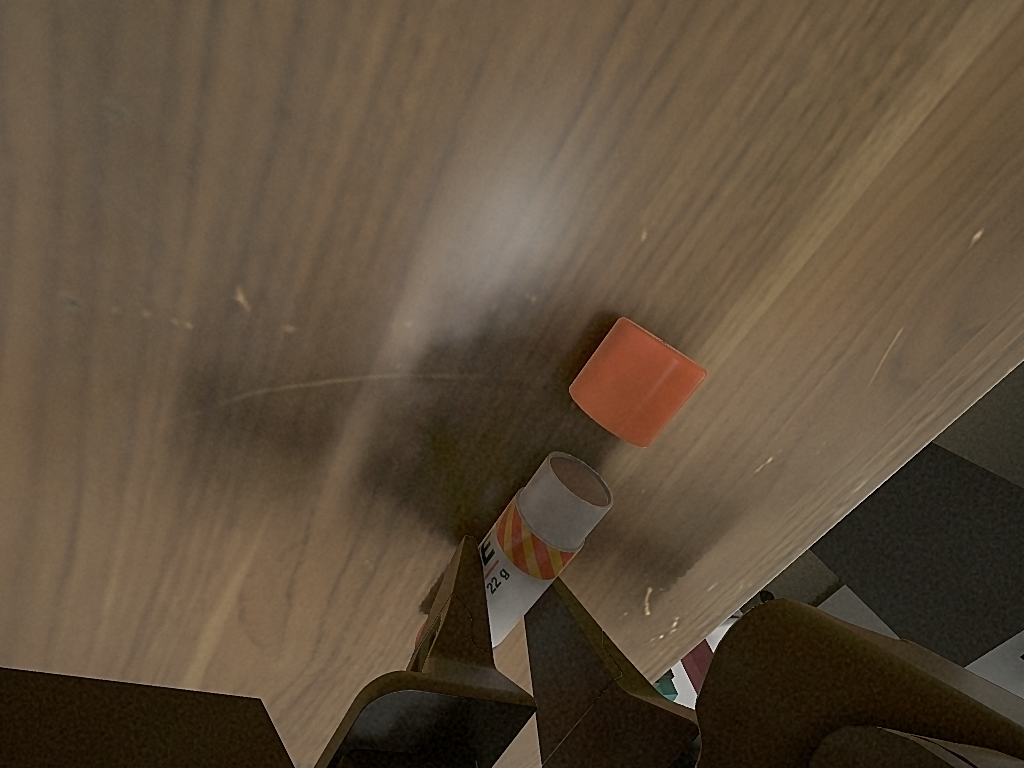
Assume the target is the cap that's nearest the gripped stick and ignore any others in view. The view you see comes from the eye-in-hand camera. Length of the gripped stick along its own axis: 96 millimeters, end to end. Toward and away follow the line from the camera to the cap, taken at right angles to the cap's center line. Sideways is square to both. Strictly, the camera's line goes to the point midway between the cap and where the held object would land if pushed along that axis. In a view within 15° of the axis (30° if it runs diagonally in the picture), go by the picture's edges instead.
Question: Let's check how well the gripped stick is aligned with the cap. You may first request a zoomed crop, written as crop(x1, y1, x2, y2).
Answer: crop(410, 280, 780, 650)
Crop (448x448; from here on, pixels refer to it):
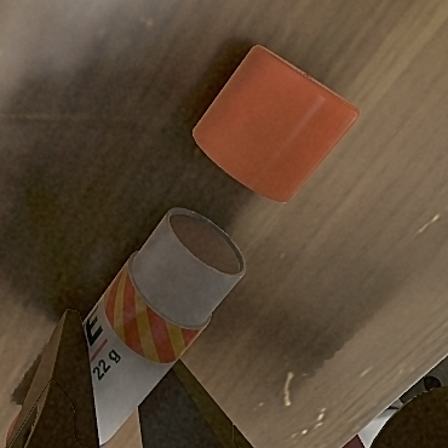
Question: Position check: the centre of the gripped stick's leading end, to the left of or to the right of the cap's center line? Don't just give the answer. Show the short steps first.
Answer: Leading end at x=206, y=239, cap at x=240, y=163
Gap along the axis ≈ 23.1 mm
Pushed straight in, it lands at x=260, y=172
Its miss has a component of 21.0 px to the right
Scale that way ≈ 4.32 px/mm
Offset = 21.0 / 4.32 = 4.9 mm
Answer: right
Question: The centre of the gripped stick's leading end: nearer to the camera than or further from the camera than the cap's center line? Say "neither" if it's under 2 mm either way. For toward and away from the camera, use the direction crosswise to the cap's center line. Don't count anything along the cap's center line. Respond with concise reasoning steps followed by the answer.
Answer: Leading end at x=206, y=239, cap at x=240, y=163
Gap along the axis ≈ 23.1 mm
Pushed straight in, it lands at x=260, y=172
Its miss has a component of 5.0 px further from the camera
Scale that way ≈ 1.0 px/mm
Offset = 5.0 / 1.0 = 5.0 mm
Answer: further
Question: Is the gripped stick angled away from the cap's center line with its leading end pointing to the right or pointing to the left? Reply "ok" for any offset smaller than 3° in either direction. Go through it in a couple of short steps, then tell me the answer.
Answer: Leading end at x=206, y=239
50 mm back along its center line: x=112, y=360
If it were straight, that would be at x=110, y=360
The difference has a component of 1.6 px to the right
At about 3.54 px/mm, that's 1.6 / 3.54 = 0.5 mm
Its tail end leans asin(0.5 / 50) = 1° that way, so its leading end points to the left
Answer: ok
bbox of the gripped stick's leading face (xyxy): [166, 207, 246, 276]
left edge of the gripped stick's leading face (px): x=169, y=209
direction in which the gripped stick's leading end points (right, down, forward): [0.50, -0.80, -0.32]
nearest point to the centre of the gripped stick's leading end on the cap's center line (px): x=186, y=233
